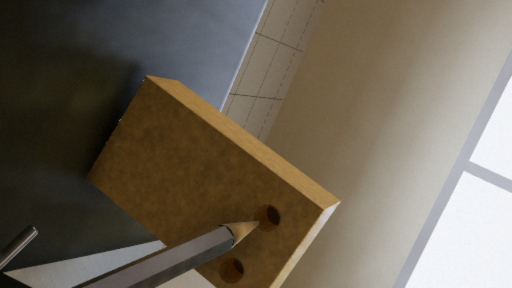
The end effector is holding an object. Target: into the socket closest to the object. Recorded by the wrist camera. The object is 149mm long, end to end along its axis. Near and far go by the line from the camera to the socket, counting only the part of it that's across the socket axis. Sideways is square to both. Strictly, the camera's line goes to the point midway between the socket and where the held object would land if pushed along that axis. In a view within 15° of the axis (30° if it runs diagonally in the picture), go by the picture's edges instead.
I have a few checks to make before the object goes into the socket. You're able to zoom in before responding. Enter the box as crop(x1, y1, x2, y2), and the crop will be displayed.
crop(170, 140, 310, 280)
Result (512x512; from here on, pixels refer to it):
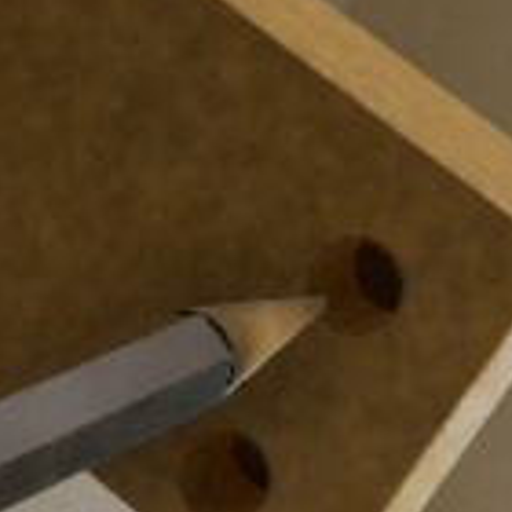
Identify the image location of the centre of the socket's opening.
[353, 285]
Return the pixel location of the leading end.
[321, 301]
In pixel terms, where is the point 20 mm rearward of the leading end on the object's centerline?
[159, 376]
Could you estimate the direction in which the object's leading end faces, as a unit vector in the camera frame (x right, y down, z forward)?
[0.54, -0.14, 0.83]
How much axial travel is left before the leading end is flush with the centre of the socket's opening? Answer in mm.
7.4 mm
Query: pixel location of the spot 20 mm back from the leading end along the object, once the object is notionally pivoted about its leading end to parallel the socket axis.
[221, 344]
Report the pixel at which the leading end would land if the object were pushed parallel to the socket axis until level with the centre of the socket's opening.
[352, 288]
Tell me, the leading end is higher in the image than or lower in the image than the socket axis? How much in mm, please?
0.1 mm lower
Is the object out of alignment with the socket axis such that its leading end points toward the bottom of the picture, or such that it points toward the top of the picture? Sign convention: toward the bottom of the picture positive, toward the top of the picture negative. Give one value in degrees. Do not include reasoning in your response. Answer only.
-0.9
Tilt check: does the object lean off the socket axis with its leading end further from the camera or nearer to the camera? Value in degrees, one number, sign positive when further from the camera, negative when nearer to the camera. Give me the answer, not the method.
-15.5
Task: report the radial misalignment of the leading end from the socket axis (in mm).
0.2
